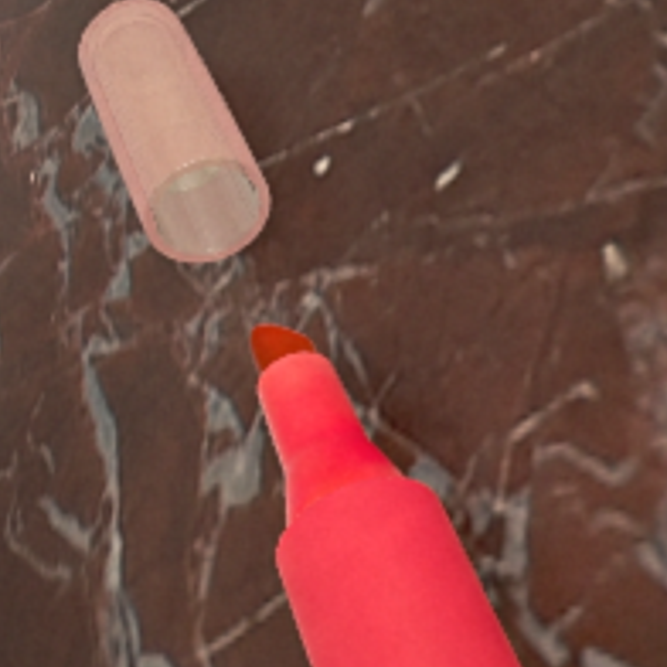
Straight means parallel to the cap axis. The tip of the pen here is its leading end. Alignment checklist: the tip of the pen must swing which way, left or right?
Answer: left
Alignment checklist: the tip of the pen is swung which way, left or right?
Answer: right
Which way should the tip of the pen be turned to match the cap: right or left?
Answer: Left
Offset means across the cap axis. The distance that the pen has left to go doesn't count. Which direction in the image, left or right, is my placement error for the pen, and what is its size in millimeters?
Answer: Right, 1.1 mm
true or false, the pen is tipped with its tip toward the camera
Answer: false
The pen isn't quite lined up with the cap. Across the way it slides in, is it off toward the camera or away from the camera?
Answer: away
